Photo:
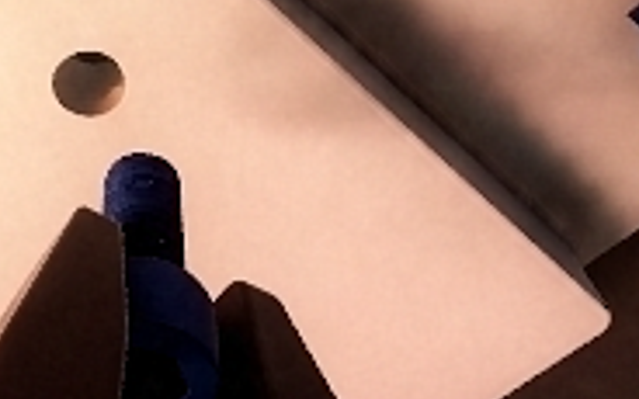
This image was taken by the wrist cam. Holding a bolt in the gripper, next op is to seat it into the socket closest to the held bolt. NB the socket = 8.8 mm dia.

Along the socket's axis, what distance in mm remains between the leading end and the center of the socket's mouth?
17.6 mm
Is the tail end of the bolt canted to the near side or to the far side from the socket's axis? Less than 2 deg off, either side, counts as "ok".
ok
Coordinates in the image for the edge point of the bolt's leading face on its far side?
(140, 213)
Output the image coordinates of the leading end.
(142, 181)
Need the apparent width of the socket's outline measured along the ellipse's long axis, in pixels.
73 px
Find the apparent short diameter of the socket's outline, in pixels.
64 px
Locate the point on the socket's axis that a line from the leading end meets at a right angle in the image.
(82, 165)
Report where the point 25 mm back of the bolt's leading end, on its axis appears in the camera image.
(142, 352)
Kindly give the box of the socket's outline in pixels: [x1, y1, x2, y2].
[52, 52, 125, 116]
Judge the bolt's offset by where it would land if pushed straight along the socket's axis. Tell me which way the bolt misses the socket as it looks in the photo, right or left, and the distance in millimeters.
Right, 6.4 millimeters
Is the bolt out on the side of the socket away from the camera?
Yes
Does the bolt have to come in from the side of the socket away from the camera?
Yes
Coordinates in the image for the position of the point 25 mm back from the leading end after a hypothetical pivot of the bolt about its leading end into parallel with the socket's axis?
(144, 354)
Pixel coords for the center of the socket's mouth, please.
(89, 84)
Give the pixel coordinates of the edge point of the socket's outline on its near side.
(90, 52)
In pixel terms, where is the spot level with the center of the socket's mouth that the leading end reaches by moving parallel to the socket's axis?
(140, 99)
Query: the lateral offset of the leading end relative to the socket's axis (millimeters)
6.6 mm
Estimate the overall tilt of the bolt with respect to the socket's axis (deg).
1 deg
